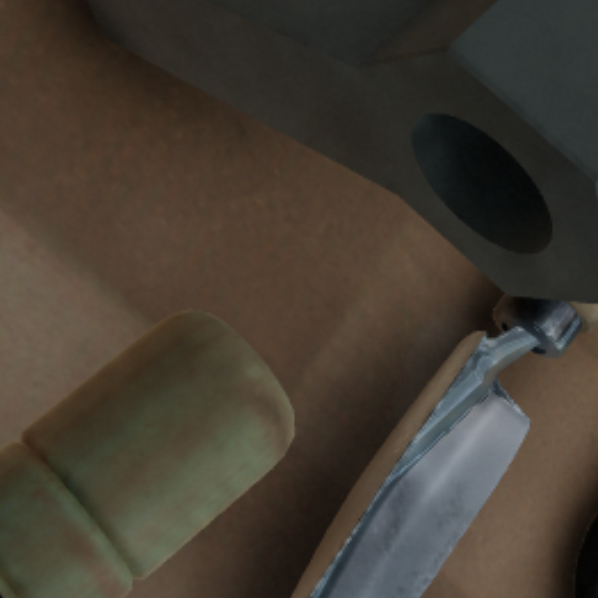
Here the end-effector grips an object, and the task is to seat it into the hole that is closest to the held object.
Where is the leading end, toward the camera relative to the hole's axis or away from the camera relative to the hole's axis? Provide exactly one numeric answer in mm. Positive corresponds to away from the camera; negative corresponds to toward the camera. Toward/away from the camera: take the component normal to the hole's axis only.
-3

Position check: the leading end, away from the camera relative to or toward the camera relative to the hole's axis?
toward

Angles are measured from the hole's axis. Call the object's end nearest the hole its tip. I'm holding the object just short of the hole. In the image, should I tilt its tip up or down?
Up

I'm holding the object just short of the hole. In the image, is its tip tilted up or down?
Down

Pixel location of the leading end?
(251, 364)

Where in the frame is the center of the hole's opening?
(479, 185)

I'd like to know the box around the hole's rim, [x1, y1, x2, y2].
[411, 113, 552, 253]

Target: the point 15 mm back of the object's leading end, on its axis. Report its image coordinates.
(126, 468)

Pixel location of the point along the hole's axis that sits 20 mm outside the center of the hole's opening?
(345, 315)

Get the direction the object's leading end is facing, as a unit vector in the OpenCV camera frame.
[0.75, -0.61, 0.27]

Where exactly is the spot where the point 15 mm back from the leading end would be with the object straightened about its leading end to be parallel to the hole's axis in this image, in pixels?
(134, 477)

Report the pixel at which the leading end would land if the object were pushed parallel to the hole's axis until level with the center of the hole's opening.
(470, 154)
